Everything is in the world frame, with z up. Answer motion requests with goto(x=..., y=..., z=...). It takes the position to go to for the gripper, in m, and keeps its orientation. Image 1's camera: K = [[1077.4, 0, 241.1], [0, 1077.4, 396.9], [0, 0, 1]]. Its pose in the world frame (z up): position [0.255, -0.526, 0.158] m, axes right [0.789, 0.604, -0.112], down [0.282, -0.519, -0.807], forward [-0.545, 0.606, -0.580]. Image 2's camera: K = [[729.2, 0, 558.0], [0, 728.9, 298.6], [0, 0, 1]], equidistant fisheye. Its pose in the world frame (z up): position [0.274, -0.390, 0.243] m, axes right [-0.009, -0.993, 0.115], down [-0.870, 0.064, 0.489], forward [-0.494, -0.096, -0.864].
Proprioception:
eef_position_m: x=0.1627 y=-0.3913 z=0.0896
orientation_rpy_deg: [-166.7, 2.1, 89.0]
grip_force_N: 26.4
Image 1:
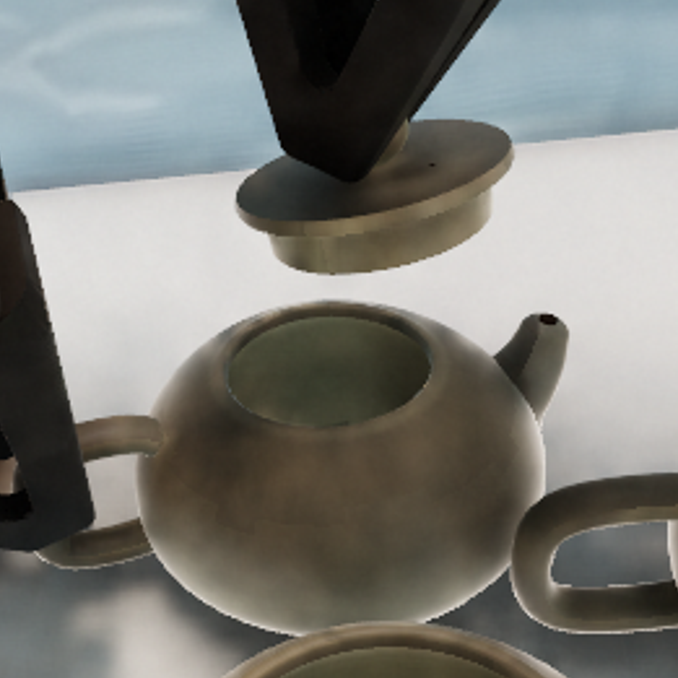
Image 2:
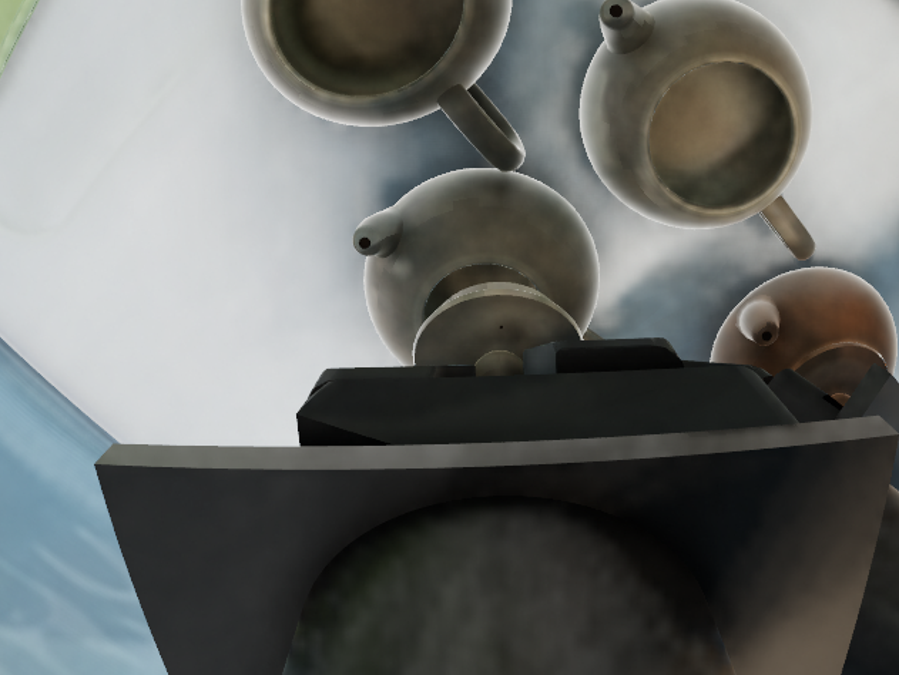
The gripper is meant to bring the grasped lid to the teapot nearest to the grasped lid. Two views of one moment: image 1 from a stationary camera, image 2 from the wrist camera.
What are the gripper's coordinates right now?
x=0.1627 y=-0.3913 z=0.0896
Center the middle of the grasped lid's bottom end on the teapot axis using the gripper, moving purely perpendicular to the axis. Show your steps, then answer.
Now at x=0.1627 y=-0.3913 z=0.0896
Move by x=-0.0158 y=0.0035 z=0.0000
x: 0.1627 - 0.0158 = 0.1469
y: -0.3913 + 0.0035 = -0.3878
z: 0.0896 + 0.0000 = 0.0896
=> goto(x=0.1469, y=-0.3878, z=0.0896)
